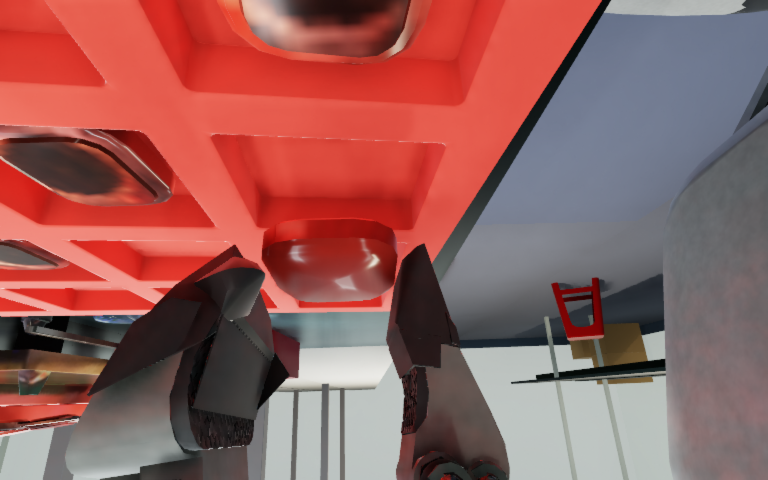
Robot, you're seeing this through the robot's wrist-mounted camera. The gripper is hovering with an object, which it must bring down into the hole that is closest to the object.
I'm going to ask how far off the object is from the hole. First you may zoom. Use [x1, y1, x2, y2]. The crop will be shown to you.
[130, 0, 600, 470]
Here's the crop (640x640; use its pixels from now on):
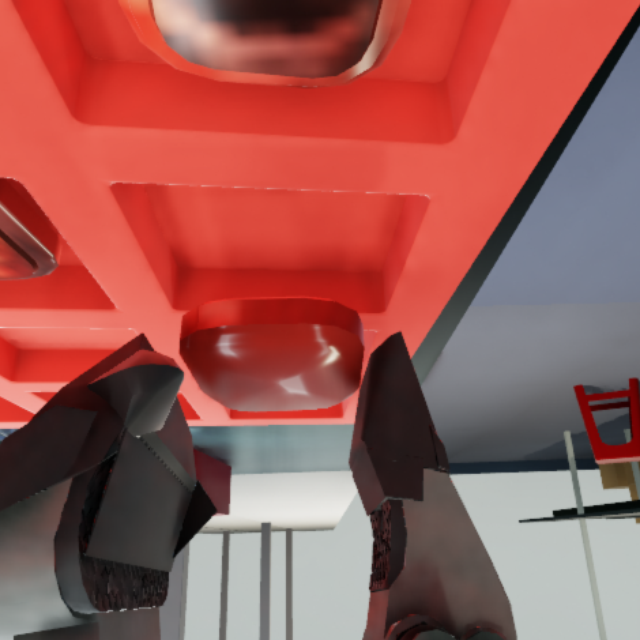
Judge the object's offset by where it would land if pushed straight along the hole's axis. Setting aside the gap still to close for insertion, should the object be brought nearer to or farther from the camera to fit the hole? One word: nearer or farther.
nearer
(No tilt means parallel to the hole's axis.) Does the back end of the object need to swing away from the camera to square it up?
Yes
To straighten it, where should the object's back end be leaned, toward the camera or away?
It should be leaned away from the camera.
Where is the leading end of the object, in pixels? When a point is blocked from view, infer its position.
(277, 338)
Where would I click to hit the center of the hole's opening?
(279, 264)
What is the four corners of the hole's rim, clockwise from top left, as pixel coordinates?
(106, 184), (437, 192), (385, 314), (171, 313)
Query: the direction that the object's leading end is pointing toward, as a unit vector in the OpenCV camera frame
[-0.04, -0.89, 0.45]
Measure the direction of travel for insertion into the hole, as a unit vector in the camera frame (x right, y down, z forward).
[-0.04, -0.93, 0.35]
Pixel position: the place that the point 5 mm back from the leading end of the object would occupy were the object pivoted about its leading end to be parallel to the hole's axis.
(277, 362)
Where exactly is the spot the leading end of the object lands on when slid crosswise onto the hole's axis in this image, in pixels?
(278, 334)
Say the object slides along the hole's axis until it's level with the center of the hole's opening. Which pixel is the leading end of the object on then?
(278, 270)
